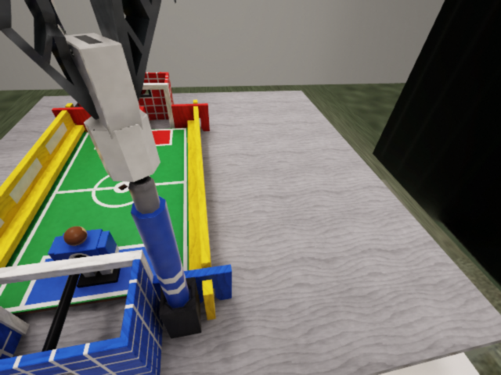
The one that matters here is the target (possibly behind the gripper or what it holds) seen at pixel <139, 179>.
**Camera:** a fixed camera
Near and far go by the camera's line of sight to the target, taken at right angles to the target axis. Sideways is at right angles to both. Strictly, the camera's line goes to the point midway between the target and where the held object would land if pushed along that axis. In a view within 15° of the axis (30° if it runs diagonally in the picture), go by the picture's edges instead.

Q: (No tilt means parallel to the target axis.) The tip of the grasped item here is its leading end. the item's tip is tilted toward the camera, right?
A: yes
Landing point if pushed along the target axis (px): (136, 173)
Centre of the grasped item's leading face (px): (134, 167)
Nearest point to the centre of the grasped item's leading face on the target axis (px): (138, 174)
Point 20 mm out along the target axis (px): (122, 126)
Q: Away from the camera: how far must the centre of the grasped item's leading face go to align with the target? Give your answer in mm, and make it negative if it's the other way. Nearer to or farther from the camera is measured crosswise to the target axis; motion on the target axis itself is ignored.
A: -4.0
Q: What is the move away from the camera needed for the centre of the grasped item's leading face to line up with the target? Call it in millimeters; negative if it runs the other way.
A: -4.0
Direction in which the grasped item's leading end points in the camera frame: [0.00, 0.77, 0.64]
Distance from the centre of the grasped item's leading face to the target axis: 4.0 mm
